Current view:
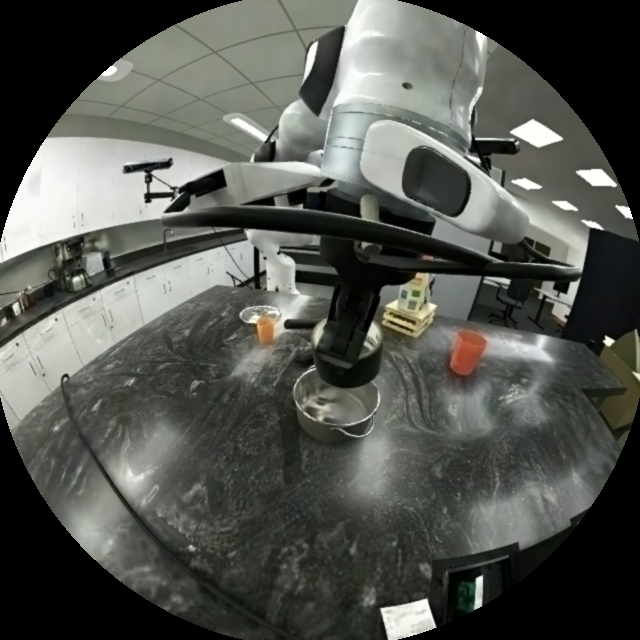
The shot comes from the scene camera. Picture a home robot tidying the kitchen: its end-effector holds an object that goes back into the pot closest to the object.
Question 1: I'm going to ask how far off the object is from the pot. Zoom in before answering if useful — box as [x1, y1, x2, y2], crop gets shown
[270, 290, 430, 450]
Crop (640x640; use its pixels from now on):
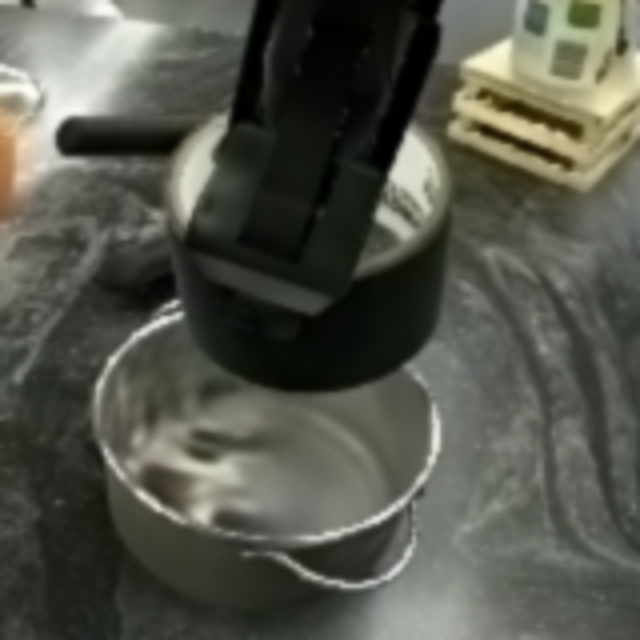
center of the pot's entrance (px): (269, 405)
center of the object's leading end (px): (312, 287)
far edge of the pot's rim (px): (286, 307)
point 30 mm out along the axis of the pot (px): (278, 340)
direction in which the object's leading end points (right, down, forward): [0.09, 0.80, 0.59]
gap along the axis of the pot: 45.5 mm
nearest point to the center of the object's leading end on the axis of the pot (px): (284, 303)
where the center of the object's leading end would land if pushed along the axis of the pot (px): (295, 388)
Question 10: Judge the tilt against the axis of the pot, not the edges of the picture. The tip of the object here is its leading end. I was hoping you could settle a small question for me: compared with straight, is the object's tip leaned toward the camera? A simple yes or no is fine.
No
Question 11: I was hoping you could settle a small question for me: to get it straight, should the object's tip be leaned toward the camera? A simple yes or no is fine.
Yes
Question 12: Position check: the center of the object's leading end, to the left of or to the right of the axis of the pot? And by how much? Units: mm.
right, 8.2 mm
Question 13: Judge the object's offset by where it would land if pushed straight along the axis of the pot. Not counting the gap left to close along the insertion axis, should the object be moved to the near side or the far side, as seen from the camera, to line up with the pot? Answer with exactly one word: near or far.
near
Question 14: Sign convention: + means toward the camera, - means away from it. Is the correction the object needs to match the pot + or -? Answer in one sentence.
The correction is +.
